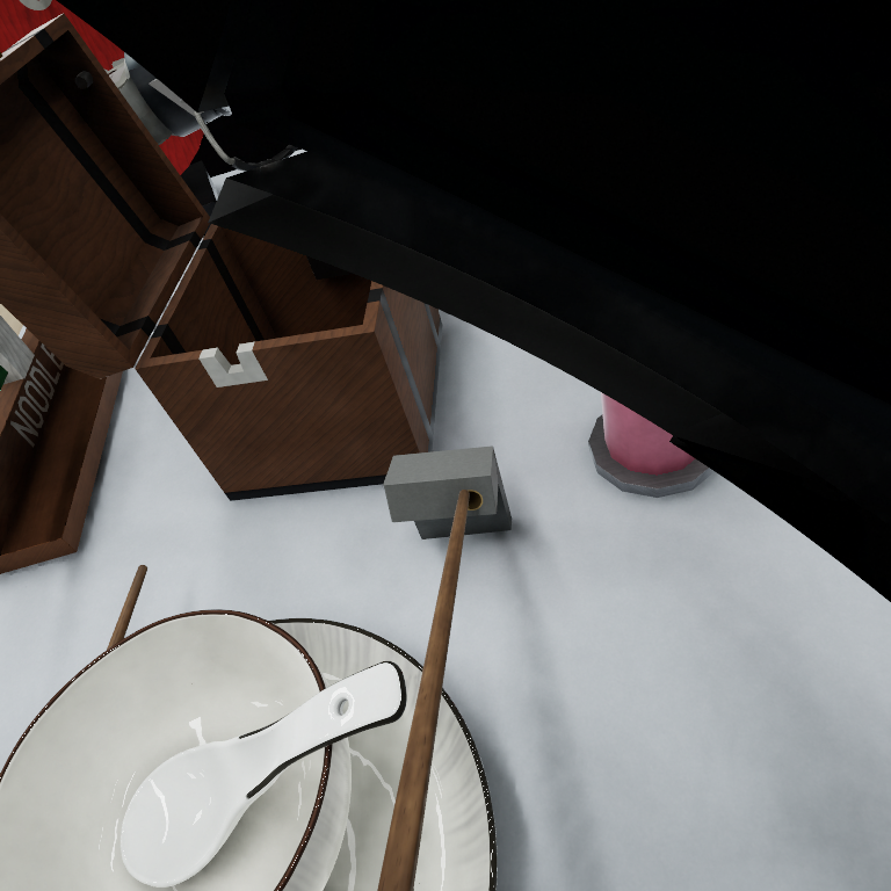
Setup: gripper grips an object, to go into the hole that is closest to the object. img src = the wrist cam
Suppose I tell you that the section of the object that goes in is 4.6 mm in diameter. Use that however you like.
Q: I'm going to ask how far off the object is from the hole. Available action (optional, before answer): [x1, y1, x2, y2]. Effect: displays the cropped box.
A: [390, 430, 510, 550]
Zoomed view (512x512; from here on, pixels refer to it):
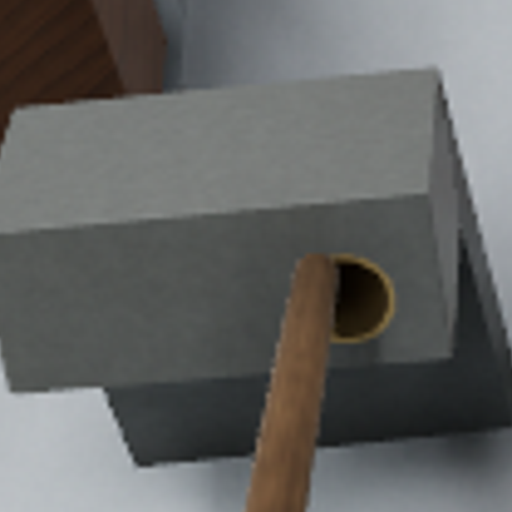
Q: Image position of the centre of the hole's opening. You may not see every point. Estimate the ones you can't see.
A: x=344, y=299
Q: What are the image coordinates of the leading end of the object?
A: x=317, y=269
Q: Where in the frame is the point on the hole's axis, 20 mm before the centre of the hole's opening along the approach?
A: x=330, y=414
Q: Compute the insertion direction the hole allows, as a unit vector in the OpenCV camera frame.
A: [0.10, -0.45, 0.89]
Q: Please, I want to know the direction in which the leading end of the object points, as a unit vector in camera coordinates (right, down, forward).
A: [0.11, -0.40, 0.91]
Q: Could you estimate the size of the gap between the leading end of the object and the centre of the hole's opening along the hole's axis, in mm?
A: 1 mm
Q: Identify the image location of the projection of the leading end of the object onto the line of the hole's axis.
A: x=344, y=305
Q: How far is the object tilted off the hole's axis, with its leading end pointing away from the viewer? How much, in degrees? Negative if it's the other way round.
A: 2.7
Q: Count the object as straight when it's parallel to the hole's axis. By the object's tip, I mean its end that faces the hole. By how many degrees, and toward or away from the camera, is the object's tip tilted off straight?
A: 2.7 degrees, away from the camera.
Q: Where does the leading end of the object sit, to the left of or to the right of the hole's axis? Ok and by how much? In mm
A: left, 3 mm
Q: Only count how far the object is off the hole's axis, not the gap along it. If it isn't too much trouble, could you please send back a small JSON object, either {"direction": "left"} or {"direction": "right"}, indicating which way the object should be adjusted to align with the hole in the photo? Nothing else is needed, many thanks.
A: {"direction": "right"}
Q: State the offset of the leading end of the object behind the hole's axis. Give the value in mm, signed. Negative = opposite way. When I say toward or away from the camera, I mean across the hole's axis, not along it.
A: -4
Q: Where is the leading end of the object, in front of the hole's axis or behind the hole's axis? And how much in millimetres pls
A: in front, 4 mm
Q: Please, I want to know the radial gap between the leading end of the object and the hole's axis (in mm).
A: 5 mm
